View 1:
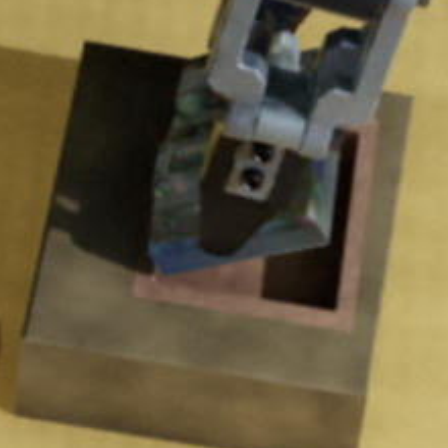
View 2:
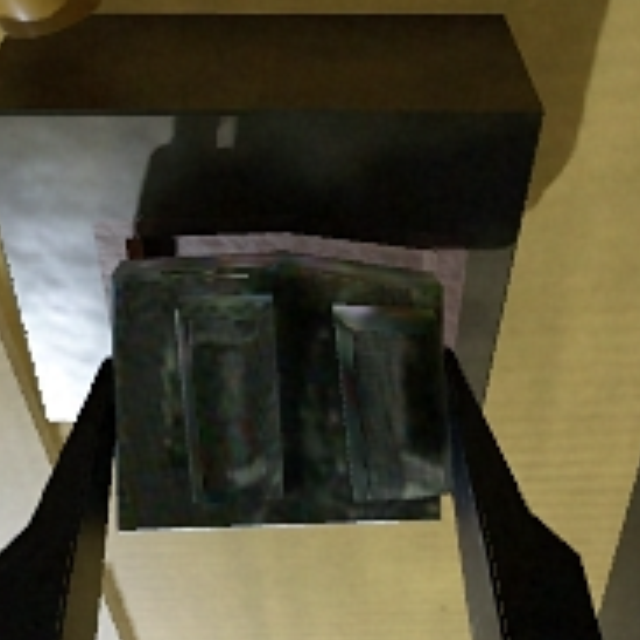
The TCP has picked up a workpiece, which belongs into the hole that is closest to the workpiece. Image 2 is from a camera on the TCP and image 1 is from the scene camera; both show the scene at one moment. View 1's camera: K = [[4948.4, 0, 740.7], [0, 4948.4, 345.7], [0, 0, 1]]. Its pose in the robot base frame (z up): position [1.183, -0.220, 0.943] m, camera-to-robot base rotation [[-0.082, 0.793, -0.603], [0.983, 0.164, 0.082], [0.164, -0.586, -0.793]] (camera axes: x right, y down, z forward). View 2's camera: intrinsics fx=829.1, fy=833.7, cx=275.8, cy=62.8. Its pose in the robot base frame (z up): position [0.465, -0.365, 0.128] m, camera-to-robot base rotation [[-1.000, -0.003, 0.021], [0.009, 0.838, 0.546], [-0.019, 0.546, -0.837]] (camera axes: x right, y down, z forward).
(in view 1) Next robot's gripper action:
Tilt the workpiece's back end 31° right, pivoting on its leading end. Then slide it straight in.

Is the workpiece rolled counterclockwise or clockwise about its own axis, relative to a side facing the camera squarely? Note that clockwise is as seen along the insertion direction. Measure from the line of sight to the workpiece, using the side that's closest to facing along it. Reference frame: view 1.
clockwise
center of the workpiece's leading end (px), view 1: (260, 173)
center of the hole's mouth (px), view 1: (257, 204)
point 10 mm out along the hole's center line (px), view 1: (261, 178)
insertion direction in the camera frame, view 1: [-0.16, 0.59, 0.79]
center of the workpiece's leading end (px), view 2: (279, 373)
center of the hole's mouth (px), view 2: (281, 318)
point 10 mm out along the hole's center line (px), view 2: (280, 364)
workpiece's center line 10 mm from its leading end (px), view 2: (278, 398)
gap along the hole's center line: 12.0 mm
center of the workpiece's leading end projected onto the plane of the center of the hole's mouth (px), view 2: (280, 317)
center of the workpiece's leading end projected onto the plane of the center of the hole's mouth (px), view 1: (256, 205)
